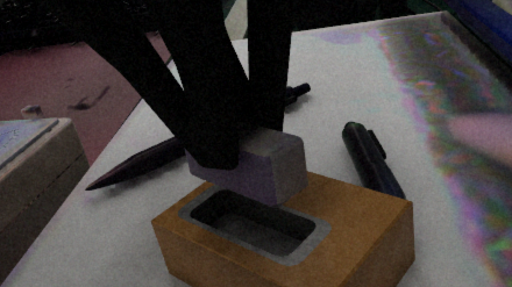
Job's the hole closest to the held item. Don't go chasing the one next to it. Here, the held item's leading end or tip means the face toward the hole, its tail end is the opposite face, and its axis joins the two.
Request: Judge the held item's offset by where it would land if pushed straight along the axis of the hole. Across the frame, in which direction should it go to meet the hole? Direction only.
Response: left
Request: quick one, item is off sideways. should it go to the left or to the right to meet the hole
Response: to the left
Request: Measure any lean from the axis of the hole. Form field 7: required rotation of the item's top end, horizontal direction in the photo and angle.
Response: Left, 3°
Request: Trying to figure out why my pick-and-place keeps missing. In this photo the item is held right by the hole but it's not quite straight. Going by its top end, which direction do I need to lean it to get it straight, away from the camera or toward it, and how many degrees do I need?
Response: Toward the camera, 5°
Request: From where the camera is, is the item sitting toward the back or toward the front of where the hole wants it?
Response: back
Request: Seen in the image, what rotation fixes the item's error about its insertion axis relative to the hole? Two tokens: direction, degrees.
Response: anticlockwise 4
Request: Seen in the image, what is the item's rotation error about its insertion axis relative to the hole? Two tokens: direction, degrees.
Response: clockwise 4
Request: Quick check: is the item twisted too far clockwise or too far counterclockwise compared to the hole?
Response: clockwise
